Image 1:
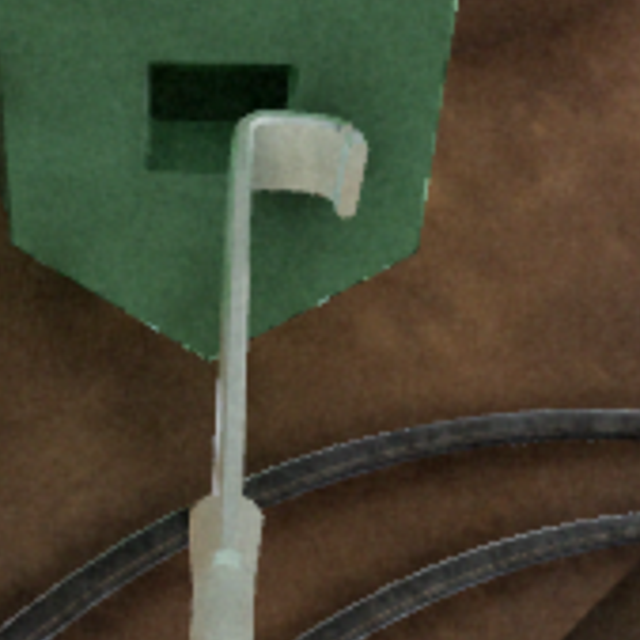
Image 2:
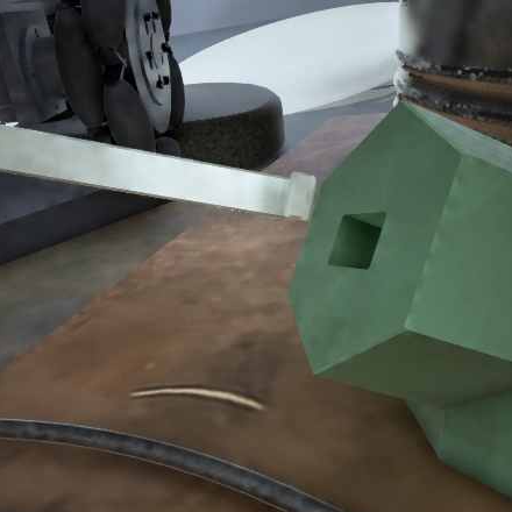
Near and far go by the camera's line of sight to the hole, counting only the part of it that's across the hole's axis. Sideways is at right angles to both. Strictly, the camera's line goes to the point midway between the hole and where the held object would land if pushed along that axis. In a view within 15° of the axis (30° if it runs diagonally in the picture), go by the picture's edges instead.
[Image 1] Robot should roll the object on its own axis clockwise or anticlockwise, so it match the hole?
anticlockwise
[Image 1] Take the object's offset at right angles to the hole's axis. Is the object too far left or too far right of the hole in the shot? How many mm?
Right, 9.2 mm
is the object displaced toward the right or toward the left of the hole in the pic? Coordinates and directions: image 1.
toward the right
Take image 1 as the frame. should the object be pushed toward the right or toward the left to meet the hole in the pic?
toward the left
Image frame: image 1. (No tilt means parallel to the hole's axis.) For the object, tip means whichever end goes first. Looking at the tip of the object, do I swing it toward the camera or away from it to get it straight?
Away
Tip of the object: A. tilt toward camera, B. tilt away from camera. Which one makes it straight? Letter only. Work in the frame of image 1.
B
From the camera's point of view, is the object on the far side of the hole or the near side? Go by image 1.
The near side
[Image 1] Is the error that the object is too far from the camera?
No
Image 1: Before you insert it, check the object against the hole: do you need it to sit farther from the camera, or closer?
Farther
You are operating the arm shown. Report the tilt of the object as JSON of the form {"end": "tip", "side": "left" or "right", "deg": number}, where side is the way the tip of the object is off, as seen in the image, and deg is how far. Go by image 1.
{"end": "tip", "side": "right", "deg": 2}
